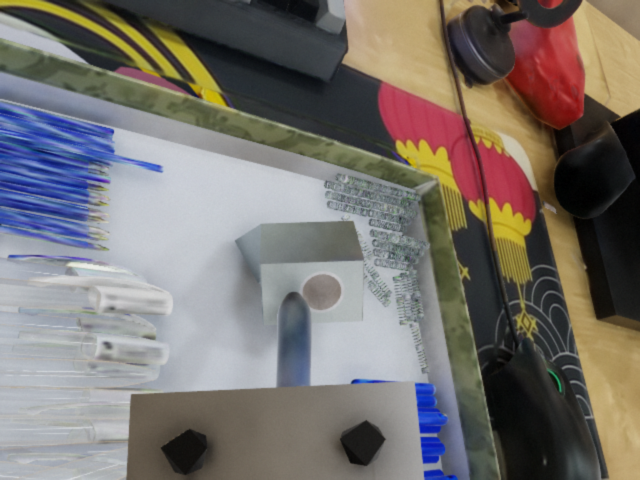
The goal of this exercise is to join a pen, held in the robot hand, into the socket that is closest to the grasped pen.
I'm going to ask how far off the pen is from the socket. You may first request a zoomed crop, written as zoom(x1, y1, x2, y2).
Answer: zoom(210, 210, 380, 380)
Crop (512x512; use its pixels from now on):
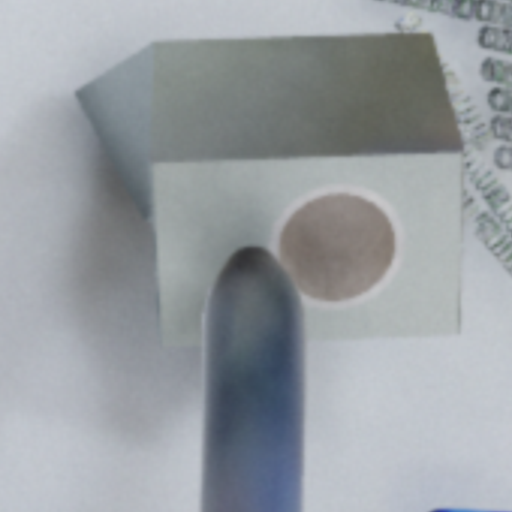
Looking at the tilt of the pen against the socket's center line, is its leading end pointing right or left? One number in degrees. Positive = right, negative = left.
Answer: 1.5
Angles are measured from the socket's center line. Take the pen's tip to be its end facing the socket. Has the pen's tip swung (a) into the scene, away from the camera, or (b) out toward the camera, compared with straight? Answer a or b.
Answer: b
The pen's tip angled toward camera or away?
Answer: toward
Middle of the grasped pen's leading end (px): (252, 264)
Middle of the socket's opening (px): (336, 248)
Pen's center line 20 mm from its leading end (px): (253, 361)
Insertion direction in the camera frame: [-0.06, -0.42, 0.91]
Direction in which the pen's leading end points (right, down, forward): [-0.04, -0.51, 0.86]
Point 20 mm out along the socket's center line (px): (347, 327)
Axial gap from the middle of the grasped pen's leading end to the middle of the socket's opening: 3 mm
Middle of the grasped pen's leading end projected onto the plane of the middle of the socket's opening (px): (251, 252)
